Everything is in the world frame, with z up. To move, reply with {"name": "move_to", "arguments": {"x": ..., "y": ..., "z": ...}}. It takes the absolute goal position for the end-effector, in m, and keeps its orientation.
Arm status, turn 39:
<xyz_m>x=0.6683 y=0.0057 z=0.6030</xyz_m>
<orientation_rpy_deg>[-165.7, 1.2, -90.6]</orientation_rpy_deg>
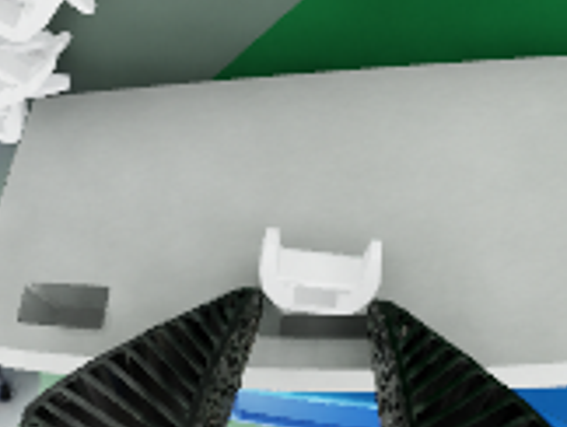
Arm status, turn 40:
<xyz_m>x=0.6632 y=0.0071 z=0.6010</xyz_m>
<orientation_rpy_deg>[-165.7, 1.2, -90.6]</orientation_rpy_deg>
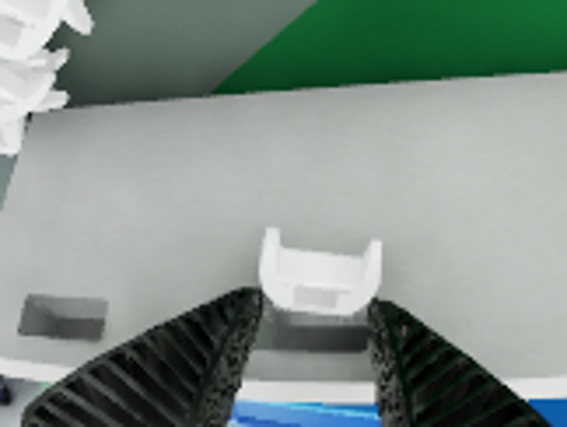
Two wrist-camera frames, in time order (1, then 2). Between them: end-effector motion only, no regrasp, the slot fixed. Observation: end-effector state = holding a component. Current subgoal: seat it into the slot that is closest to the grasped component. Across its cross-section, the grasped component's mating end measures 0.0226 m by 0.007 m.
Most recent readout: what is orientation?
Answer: [-165.7, 1.2, -90.6]
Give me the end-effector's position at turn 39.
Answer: x=0.6683 y=0.0057 z=0.6030
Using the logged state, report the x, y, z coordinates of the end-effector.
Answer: x=0.6632 y=0.0071 z=0.6010
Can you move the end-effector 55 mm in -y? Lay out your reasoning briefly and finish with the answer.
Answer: Now at x=0.6632 y=0.0071 z=0.6010
Move by x=0.0000 y=-0.0550 z=0.0000
x: 0.6632 + 0.0000 = 0.6632
y: 0.0071 - 0.0550 = -0.0479
z: 0.6010 + 0.0000 = 0.6010
Answer: {"name": "move_to", "arguments": {"x": 0.6632, "y": -0.0479, "z": 0.6010}}
